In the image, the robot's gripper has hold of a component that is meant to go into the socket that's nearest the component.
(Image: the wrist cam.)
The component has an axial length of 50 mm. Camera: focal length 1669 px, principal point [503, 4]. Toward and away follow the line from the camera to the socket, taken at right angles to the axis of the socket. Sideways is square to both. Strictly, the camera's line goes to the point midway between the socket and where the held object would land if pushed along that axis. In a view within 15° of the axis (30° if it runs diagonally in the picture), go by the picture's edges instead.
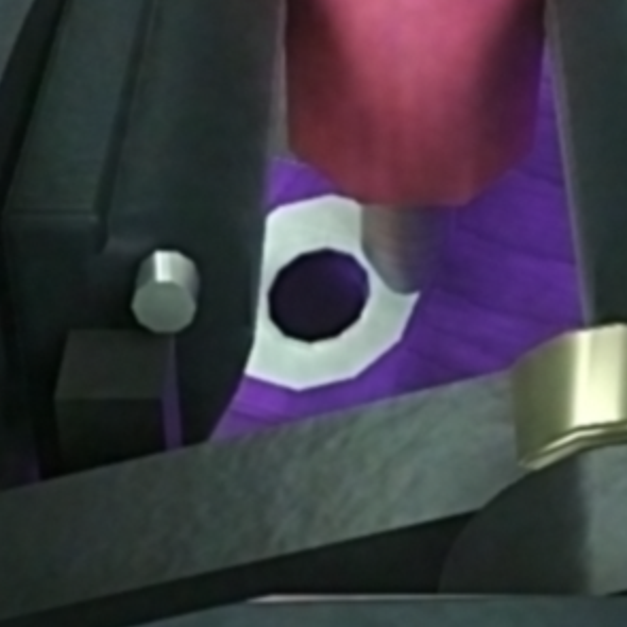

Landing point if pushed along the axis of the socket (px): [415, 300]
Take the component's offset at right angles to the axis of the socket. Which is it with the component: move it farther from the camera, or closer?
Move it farther from the camera, 6 mm.
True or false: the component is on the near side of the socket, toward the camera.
True
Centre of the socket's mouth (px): [315, 288]
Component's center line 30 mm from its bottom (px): [413, 27]
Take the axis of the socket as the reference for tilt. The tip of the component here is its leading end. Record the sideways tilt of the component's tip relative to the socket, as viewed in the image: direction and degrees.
Left, 16°
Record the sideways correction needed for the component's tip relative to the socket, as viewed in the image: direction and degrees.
Right, 16°
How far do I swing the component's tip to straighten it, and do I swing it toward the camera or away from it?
5°, away from the camera
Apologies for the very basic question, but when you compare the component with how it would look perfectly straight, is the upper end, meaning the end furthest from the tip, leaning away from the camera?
Yes
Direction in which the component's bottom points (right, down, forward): [-0.06, 0.74, 0.67]
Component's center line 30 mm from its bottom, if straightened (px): [323, 87]
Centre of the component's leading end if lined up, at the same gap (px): [303, 265]
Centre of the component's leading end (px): [405, 277]
